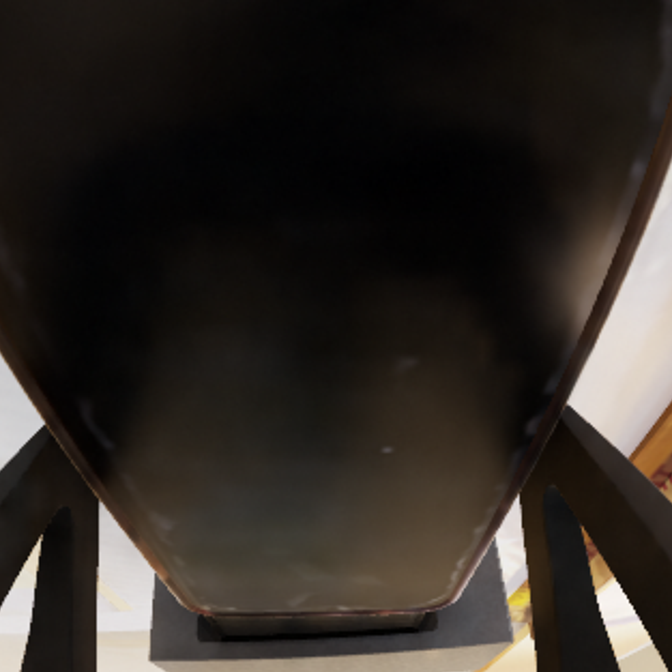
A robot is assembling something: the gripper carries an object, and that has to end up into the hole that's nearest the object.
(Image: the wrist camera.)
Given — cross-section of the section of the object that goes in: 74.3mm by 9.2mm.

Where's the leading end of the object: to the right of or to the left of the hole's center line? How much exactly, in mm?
Right, 1.9 mm

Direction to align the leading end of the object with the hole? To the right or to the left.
Left

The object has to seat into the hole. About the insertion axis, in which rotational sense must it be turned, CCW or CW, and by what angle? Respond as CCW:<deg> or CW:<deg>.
CCW:2

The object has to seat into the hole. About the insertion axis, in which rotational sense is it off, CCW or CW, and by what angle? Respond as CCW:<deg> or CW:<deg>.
CW:2
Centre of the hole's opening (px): (316, 621)
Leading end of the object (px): (320, 603)
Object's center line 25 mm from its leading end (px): (316, 569)
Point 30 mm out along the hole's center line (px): (311, 589)
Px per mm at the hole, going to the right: 3.2
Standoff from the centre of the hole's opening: 17.7 mm
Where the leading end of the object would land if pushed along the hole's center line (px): (322, 621)
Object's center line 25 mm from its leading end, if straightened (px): (317, 570)
